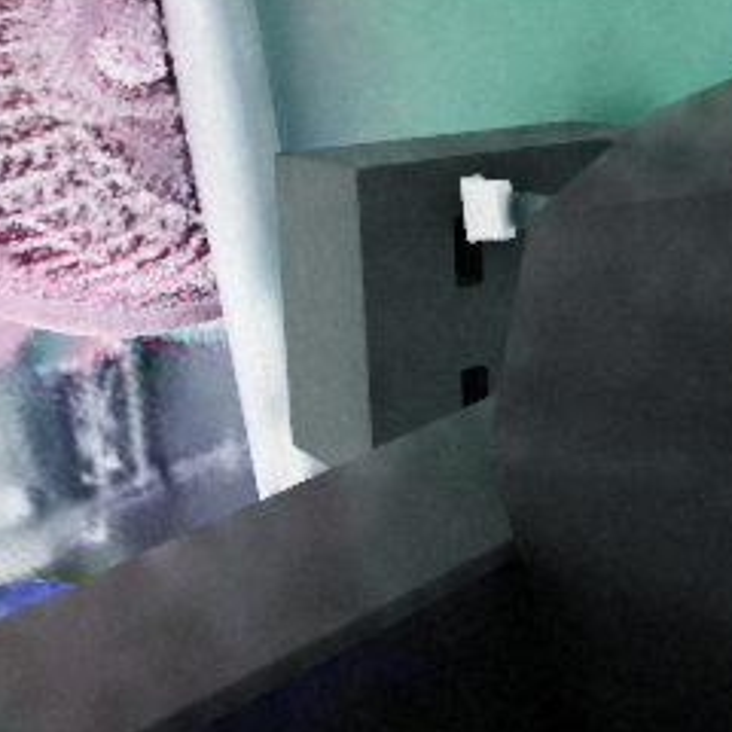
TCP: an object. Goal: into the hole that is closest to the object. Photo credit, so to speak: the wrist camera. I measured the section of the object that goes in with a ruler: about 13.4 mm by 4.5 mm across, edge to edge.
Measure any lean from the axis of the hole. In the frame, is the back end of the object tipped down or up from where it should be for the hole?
up
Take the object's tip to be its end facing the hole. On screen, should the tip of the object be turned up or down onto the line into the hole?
up
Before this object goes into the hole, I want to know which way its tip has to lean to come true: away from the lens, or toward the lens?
Toward the lens
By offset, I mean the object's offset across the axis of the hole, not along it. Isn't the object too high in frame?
Yes
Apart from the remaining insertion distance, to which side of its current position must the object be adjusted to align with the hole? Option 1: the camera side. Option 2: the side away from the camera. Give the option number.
2
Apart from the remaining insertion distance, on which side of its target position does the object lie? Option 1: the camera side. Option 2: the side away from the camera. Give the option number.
1
